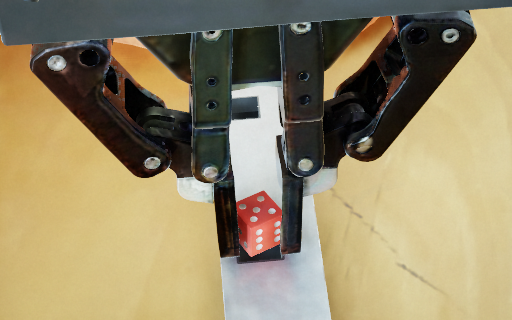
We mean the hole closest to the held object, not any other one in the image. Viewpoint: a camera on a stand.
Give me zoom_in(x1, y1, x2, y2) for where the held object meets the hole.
zoom_in(190, 190, 290, 290)
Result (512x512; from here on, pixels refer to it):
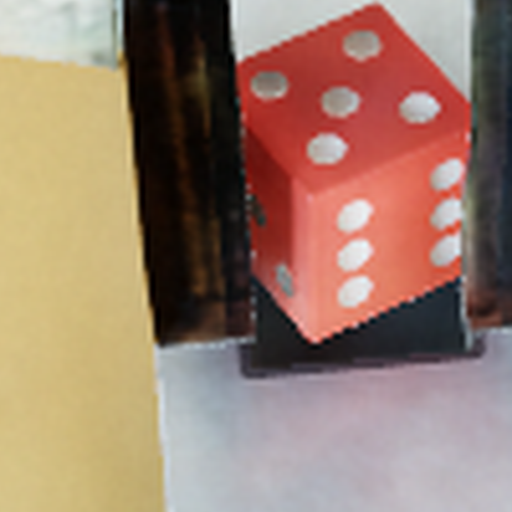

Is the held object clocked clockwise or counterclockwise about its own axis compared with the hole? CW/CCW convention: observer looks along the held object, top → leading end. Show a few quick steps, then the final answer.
Across its leading end, its midline runs from [258, 283] to [434, 203]
Matched to the hole, that would run from [243, 250] to [449, 236]
So it's rolled about 27° counterclockwise
Final answer: Counterclockwise

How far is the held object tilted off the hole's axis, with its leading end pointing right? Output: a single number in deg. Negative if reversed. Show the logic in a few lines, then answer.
Leading end at [346, 243]
10 mm back along its center line: [345, 140]
If it were straight, that would be at [342, 157]
The difference has a component of 3.6 px right
At about 14.8 px/mm, that's 3.6 / 14.8 = 0.2 mm
Its top leans asin(0.2 / 10) = 1° that way, so its leading end points left
Final answer: -1

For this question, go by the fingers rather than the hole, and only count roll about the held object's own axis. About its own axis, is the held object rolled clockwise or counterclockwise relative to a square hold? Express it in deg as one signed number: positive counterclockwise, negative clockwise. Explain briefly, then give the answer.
Across its leading end, its midline runs from [258, 283] to [434, 203]
Square in the fingers, that would run from [243, 250] to [449, 235]
So it's rolled about 26° counterclockwise
Final answer: 26

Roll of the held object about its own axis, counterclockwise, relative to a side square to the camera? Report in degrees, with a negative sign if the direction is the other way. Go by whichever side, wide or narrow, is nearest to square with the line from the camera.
31

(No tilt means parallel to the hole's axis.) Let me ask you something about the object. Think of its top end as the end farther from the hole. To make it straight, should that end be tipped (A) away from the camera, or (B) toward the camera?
B

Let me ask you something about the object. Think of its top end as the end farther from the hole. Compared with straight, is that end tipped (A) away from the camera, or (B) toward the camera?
A

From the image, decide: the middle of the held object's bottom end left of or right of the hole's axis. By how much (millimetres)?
0.3 mm left
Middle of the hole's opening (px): [353, 268]
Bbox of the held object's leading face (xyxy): [205, 142, 489, 347]
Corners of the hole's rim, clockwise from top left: [234, 188], [452, 169], [474, 350], [251, 369]
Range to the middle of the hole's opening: 41.3 cm
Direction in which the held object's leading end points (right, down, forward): [0.01, 0.74, 0.67]
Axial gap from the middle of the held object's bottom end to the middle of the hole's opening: 3.1 mm
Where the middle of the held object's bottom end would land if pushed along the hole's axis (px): [348, 268]
